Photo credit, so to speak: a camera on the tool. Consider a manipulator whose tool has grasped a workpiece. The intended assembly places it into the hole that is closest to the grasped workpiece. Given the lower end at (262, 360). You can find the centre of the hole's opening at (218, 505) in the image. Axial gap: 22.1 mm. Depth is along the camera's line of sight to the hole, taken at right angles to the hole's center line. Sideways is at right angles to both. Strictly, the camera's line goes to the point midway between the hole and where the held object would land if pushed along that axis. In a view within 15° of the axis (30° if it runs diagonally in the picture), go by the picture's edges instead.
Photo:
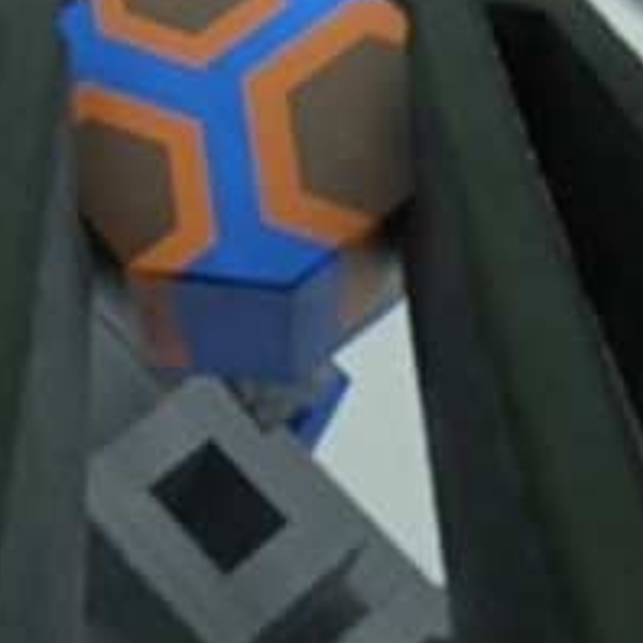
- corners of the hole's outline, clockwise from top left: (144, 488), (211, 436), (291, 522), (226, 578)
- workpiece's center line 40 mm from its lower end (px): (235, 116)
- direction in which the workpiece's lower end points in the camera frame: [0.03, 0.39, 0.92]
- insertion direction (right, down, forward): [-0.22, 0.59, 0.78]
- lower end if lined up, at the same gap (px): (288, 360)
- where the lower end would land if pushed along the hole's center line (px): (195, 506)
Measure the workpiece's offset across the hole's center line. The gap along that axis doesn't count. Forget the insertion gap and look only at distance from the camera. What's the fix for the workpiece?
Move it away from the camera.
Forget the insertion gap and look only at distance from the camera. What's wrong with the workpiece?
Too close to the camera.
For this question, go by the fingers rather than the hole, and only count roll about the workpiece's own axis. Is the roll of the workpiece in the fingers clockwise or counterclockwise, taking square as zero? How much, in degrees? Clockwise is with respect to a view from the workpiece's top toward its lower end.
counterclockwise, 34.8°
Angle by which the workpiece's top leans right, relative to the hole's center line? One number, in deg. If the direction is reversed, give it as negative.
-7.4
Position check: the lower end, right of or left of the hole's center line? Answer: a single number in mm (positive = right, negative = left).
-1
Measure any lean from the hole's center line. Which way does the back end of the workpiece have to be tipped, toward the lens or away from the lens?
Away from the lens
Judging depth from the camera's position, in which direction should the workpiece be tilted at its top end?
Away from the camera's position
